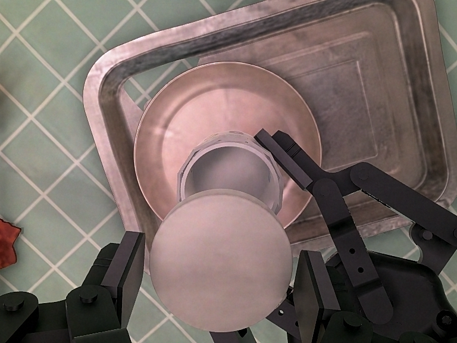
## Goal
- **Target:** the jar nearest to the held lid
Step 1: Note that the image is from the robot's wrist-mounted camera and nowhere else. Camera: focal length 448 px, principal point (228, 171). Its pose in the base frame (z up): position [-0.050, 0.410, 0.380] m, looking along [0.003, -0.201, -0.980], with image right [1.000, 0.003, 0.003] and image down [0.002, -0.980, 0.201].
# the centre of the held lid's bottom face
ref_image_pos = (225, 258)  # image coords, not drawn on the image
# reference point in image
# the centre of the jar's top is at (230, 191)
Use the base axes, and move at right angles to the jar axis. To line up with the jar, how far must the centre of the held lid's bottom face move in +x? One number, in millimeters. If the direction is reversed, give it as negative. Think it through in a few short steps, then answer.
Move right ≈ 2.0 mm, along [1.00, 0.01, 0.00]
Move away from the camera ≈ -18.1 mm, along [0.01, -1.00, 0.00]
x: 2.0 × 1.0 + -18.1 × 0.01 = 1.8 mm
So: 1.8
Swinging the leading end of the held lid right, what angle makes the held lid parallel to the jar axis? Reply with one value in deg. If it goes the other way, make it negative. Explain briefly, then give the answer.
Leading end at (225, 258)
10 mm back along its center line: (225, 267)
If it were straight, that would be at (225, 268)
The difference has a component of 0.1 px right
At about 2.7 px/mm, that's 0.1 / 2.7 = 0.0 mm
Its back end leans asin(0.0 / 10) = 0° that way
So: 0
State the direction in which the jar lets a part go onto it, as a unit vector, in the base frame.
[0.00, 0.00, -1.00]
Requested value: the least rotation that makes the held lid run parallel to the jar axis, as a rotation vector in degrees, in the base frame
[3, 0, 0]
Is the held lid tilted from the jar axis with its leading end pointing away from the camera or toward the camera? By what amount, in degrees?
3° away
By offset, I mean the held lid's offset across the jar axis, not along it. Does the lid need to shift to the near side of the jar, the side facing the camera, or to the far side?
near
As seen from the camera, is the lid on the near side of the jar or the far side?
far
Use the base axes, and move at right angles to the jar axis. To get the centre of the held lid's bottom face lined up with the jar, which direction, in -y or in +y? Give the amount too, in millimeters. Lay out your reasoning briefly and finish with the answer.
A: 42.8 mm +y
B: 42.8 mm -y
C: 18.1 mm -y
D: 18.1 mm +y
Move right ≈ 2.0 mm, along [1.00, 0.01, 0.00]
Move away from the camera ≈ -18.1 mm, along [0.01, -1.00, 0.00]
y: 2.0 × 0.01 + -18.1 × -1.0 = 18.1 mm
So: D
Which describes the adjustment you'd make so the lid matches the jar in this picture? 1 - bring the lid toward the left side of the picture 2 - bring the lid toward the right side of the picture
2
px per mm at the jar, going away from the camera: 2.1
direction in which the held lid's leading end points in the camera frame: [0.00, -0.15, 0.99]
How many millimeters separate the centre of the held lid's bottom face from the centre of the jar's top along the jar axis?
Hard to tell from nearly end-on: roughly 16 to 38 mm. A look from the side would help.
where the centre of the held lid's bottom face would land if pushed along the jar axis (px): (225, 229)
